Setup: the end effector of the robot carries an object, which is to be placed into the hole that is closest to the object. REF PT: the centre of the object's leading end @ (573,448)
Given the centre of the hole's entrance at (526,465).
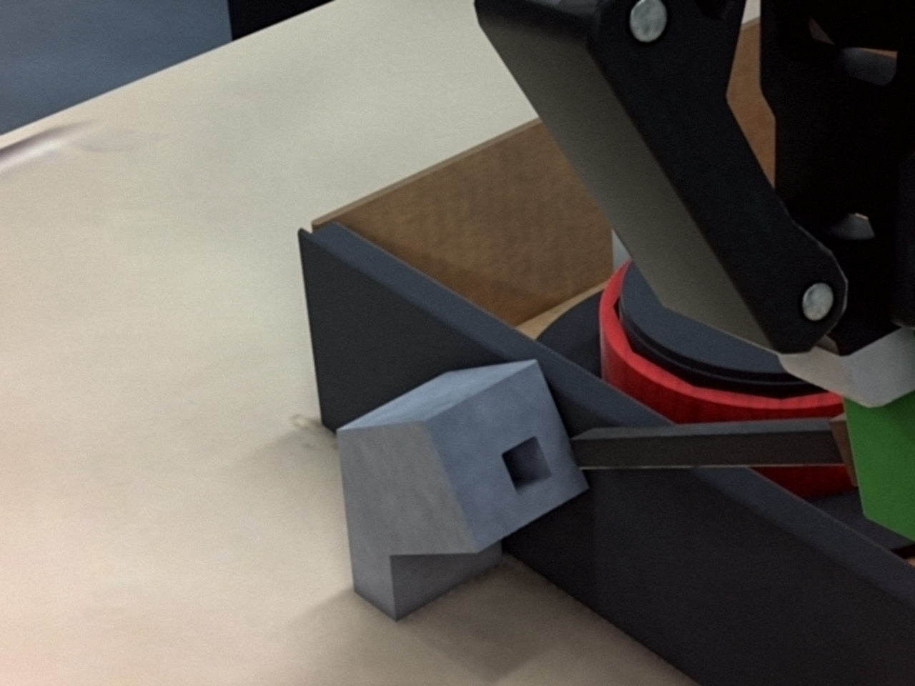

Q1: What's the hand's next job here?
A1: Swing the object's tail end 9 deg further from the camera, pivoting on its leading end. Move the object 2.5 mm toward the bottom of the picture. Then push it straight in.
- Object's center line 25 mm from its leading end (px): (631,447)
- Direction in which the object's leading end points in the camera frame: [-0.39, 0.05, 0.92]
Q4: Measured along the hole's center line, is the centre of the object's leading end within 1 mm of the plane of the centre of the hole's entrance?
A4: No
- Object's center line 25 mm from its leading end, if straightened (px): (648,442)
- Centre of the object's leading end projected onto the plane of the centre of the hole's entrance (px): (530,452)
